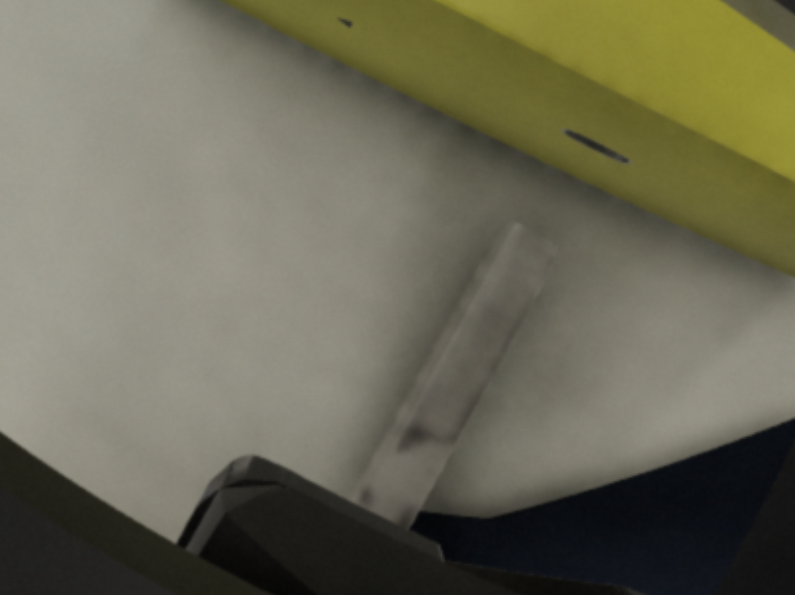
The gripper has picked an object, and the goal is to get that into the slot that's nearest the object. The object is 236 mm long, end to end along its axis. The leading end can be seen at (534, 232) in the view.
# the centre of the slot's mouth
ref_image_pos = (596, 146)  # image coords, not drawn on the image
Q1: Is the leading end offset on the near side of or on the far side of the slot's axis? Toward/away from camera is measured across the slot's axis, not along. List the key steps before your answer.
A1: Leading end at (534, 232), slot at (596, 146)
Gap along the axis ≈ 18.2 mm
Pushed straight in, it lands at (570, 141)
Its miss has a component of 4.8 px to the far side
Scale that way ≈ 1.8 px/mm
Offset = 4.8 / 1.8 = 2.7 mm
Final answer: far side
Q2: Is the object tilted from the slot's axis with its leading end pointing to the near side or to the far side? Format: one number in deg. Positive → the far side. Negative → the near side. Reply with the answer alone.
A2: -2
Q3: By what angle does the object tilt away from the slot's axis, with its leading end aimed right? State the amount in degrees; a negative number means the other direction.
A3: 6
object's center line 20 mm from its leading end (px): (479, 332)
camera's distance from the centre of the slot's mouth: 14.9 cm
